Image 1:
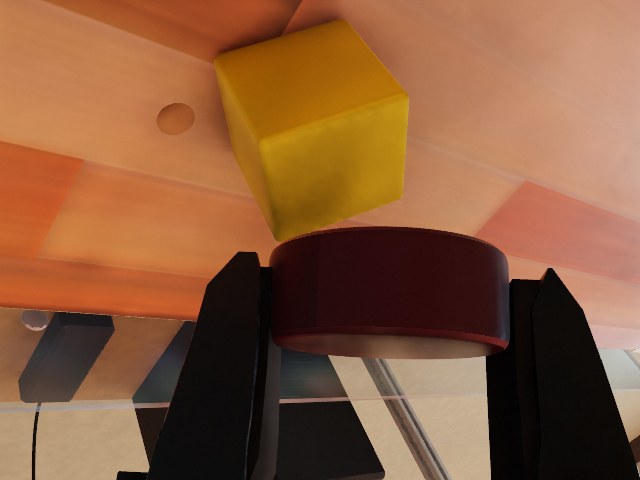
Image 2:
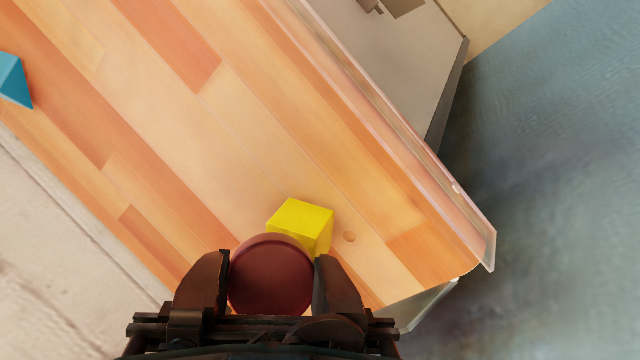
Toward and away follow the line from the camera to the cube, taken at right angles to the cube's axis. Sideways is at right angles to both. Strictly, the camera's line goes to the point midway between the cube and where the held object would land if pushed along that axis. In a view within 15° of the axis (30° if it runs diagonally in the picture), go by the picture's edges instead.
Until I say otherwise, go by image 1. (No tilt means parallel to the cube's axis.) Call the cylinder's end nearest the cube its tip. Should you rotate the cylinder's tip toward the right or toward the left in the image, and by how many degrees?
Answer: Toward the left, 32°
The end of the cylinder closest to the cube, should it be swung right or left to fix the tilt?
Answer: It should be swung left.
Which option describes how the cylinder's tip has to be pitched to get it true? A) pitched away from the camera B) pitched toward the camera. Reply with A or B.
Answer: A
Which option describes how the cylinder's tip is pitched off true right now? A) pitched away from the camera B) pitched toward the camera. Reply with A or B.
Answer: B
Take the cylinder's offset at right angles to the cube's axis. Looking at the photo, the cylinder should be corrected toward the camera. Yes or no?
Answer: Yes
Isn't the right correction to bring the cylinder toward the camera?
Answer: Yes
